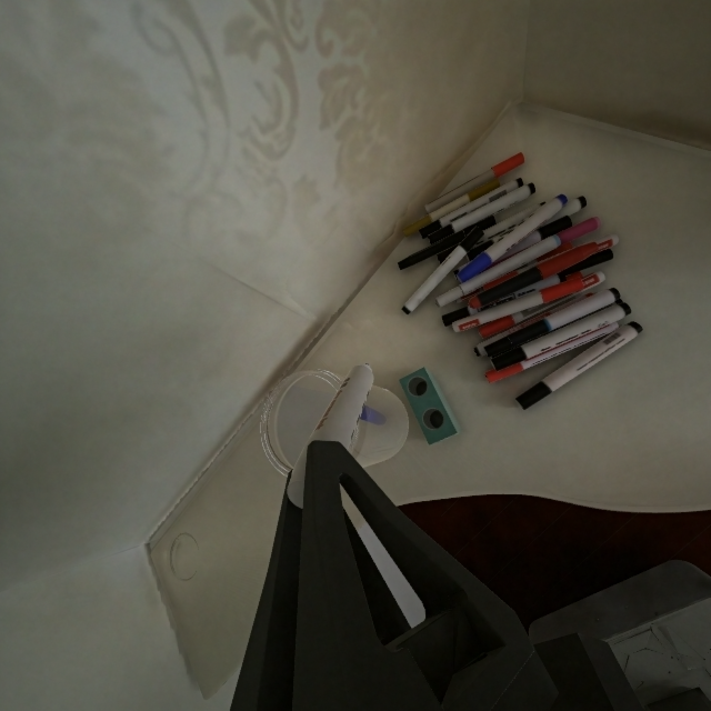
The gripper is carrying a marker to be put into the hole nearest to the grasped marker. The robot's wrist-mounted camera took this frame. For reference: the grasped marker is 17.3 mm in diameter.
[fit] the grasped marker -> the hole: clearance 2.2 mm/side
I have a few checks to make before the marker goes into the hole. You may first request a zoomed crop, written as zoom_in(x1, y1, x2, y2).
zoom_in(300, 290, 430, 420)
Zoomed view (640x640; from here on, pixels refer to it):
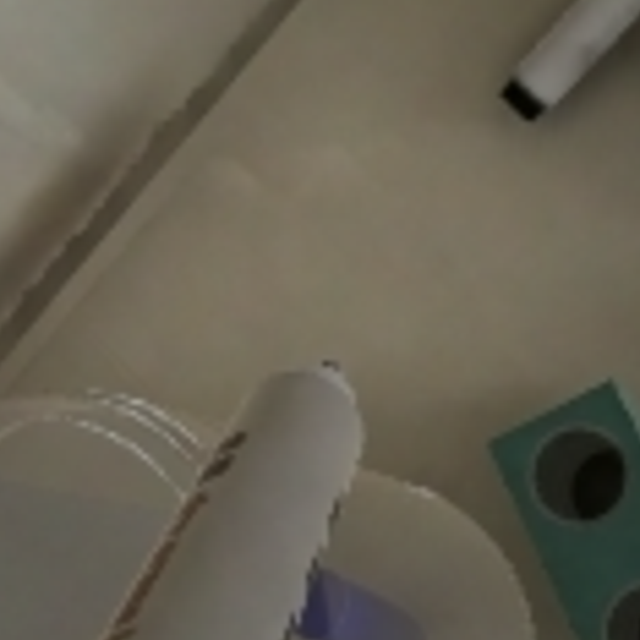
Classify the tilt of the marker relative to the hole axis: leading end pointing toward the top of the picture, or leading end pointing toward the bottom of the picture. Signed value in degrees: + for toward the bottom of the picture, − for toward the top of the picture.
-32
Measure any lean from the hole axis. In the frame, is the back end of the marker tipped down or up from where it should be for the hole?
down
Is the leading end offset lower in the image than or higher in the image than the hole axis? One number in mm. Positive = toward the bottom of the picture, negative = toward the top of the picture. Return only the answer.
0.0
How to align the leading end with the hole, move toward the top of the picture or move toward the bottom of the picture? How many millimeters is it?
0.0 mm
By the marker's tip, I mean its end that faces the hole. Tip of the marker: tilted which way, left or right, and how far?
9° to the left
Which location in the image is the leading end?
[331, 367]
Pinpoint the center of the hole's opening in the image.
[579, 475]
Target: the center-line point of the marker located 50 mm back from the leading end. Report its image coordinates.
[256, 521]
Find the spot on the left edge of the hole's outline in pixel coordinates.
[533, 477]
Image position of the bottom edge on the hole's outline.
[581, 522]
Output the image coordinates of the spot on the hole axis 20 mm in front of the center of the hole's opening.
[558, 464]
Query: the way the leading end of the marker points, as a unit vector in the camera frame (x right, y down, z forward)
[0.21, -0.33, 0.92]
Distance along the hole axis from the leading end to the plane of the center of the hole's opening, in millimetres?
Unclear from nearly end-on: about 112 to 149 mm. A side view would help.
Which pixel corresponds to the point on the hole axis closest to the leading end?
[356, 365]
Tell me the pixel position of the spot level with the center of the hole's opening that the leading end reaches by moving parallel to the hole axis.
[562, 476]
